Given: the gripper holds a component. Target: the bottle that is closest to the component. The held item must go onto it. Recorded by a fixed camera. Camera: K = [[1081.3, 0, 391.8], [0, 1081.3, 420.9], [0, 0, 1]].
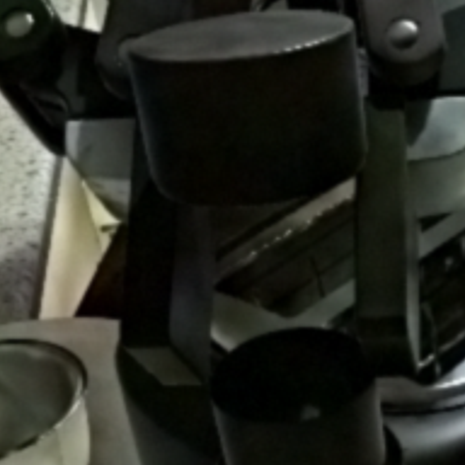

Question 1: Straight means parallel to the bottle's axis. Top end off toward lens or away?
away
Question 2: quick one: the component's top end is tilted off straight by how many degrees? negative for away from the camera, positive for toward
-7°
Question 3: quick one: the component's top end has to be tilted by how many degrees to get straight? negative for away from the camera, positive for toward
+7°
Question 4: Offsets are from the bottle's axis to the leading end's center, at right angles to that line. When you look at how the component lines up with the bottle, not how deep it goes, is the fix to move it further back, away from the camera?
No
